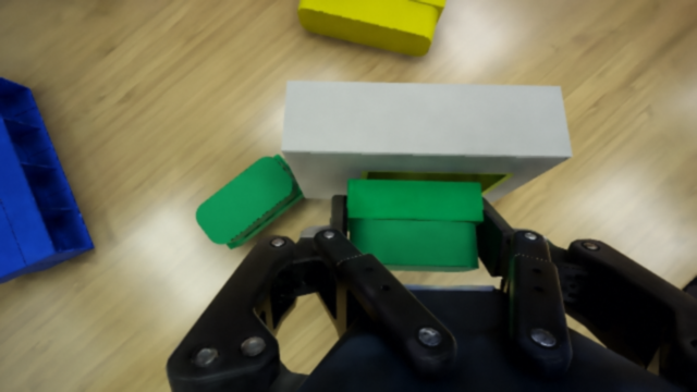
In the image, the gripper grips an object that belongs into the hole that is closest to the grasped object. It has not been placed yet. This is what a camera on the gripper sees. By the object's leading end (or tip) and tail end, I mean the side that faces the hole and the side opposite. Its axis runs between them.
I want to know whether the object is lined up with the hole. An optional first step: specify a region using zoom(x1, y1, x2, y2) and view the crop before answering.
zoom(260, 12, 640, 392)
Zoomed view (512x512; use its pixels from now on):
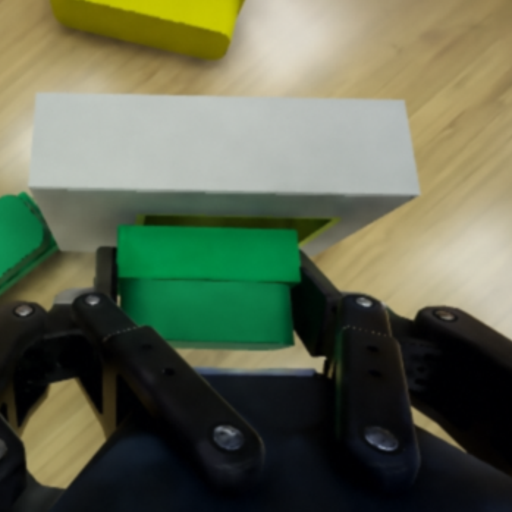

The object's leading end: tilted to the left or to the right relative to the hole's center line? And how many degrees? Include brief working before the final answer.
Leading end at [199, 241]
30 mm back along its center line: [202, 320]
If it were straight, that would be at [201, 320]
The difference has a component of 0.5 px to the right
At about 2.81 px/mm, that's 0.5 / 2.81 = 0.2 mm
Its tail end leans asin(0.2 / 30) = 0° that way
Answer: 0 degrees

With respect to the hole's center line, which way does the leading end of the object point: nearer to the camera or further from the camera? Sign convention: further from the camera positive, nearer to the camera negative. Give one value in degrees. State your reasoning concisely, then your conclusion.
If it were straight, the object would be seen about 74° from end-on
It's seen about 71° from end-on
Its tail end leans 74 - 71 = 3° nearer to the camera, so its leading end points further from the camera
Answer: +3

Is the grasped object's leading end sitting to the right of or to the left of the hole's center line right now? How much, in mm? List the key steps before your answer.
Leading end at [199, 241], hole at [227, 232]
Gap along the axis ≈ 5.5 mm
Pushed straight in, it lands at [199, 227]
Its miss has a component of 28.0 px to the left
Scale that way ≈ 2.62 px/mm
Offset = 28.0 / 2.62 = 10.7 mm
Answer: 10.7 mm left

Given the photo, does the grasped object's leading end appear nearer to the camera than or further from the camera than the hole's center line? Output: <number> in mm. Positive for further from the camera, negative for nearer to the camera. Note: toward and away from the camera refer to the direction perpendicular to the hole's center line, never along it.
-7.5

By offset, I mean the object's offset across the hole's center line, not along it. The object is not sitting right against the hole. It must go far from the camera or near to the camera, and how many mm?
Far from the camera, by 7.5 mm.
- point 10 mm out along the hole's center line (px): [228, 256]
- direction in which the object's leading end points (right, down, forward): [0.03, -0.95, 0.31]
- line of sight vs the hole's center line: 73 degrees
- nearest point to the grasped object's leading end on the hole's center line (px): [227, 245]
